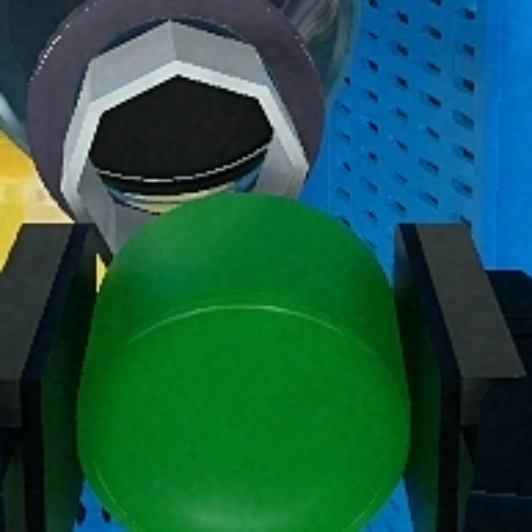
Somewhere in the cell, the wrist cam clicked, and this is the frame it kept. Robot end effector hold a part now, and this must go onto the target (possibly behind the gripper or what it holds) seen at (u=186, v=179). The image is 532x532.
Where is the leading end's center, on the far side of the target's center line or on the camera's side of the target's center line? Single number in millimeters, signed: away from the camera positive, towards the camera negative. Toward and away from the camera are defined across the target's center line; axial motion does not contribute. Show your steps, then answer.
Leading end at (245, 328), target at (186, 179)
Gap along the axis ≈ 6.8 mm
Pushed straight on, it lands at (239, 300)
Its miss has a component of 128.4 px away from the camera
Scale that way ≈ 8.97 px/mm
Offset = 128.4 / 8.97 = 14.3 mm
So: 14.3
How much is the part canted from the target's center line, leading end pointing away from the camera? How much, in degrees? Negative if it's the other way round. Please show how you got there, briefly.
If it were straight, the part would be seen about 26° from end-on
It's seen about 32° from end-on
Its back end leans 32 - 26 = 6° away from the camera, so its leading end points towards the camera
So: -6
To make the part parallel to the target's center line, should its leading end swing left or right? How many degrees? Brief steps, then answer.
Leading end at (245, 328)
10 mm back along its center line: (244, 385)
If it were straight, that would be at (254, 374)
The difference has a component of 11.9 px left
At about 10.57 px/mm, that's 11.9 / 10.57 = 1.1 mm
Its back end leans asin(1.1 / 10) = 6° that way, so its leading end points right
So: 6° left
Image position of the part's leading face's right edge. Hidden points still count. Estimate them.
(396, 309)
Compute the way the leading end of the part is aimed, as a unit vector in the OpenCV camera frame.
[-0.01, -0.36, 0.93]
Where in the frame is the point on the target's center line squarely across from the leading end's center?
(189, 203)
